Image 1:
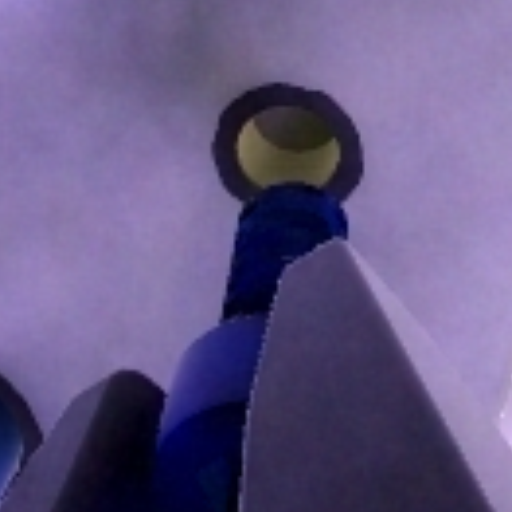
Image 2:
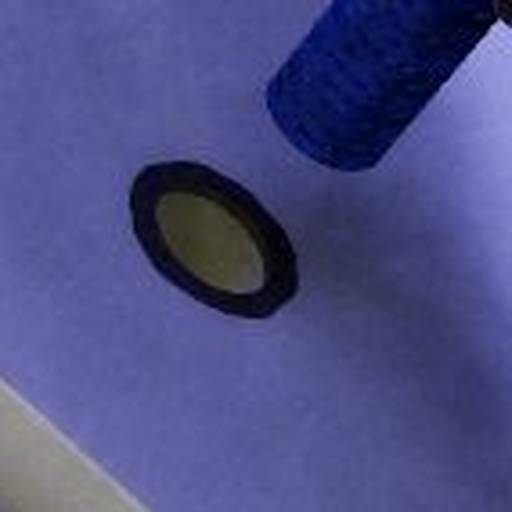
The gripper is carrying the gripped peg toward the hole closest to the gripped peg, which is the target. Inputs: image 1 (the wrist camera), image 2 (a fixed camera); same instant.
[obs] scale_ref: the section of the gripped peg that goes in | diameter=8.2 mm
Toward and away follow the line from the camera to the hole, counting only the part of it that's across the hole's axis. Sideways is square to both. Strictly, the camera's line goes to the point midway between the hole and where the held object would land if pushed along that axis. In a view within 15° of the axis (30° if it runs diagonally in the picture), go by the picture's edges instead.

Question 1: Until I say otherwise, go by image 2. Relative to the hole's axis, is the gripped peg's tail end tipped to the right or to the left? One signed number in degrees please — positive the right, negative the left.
-1.5
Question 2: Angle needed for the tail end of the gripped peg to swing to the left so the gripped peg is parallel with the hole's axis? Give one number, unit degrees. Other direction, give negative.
-1.5
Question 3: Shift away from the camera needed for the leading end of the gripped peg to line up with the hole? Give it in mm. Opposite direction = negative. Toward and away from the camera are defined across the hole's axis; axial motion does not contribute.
1.6
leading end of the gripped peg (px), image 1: (292, 227)
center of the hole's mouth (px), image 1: (287, 153)
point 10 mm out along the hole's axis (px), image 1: (275, 208)
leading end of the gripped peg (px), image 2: (324, 121)
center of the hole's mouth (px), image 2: (214, 238)
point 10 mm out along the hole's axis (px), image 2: (298, 140)
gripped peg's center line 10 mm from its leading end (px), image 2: (412, 13)
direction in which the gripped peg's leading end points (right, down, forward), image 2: [-0.54, 0.48, 0.70]
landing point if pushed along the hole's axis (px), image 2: (209, 253)
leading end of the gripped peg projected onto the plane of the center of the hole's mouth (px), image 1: (306, 151)
